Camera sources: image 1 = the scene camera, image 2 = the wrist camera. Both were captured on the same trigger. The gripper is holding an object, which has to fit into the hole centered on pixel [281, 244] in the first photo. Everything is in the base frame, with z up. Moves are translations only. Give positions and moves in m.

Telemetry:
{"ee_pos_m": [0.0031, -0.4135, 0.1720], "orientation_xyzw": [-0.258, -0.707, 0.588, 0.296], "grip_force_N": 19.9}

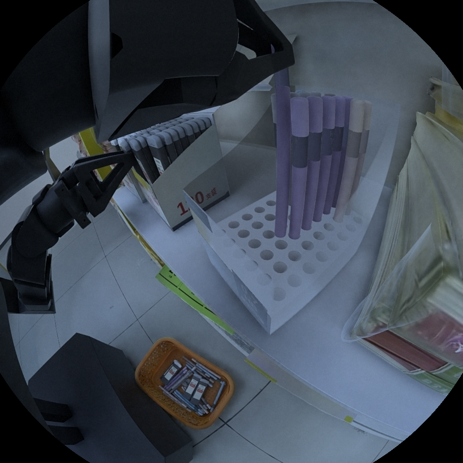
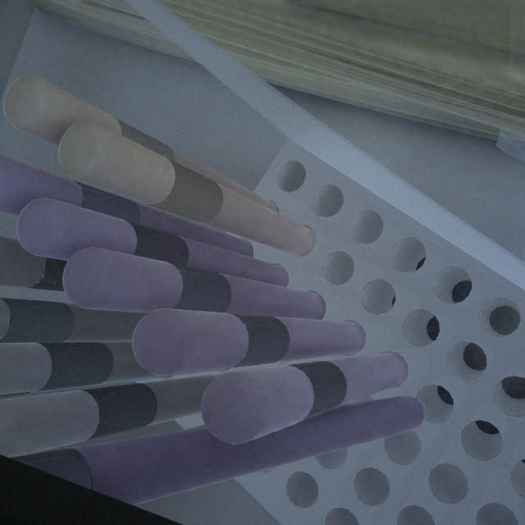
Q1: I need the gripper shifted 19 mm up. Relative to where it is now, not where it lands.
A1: [0.0000, 0.0000, 0.0190]
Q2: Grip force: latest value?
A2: 19.9 N
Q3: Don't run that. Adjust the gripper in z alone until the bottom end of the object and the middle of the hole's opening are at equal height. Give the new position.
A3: [0.0031, -0.4135, 0.1687]
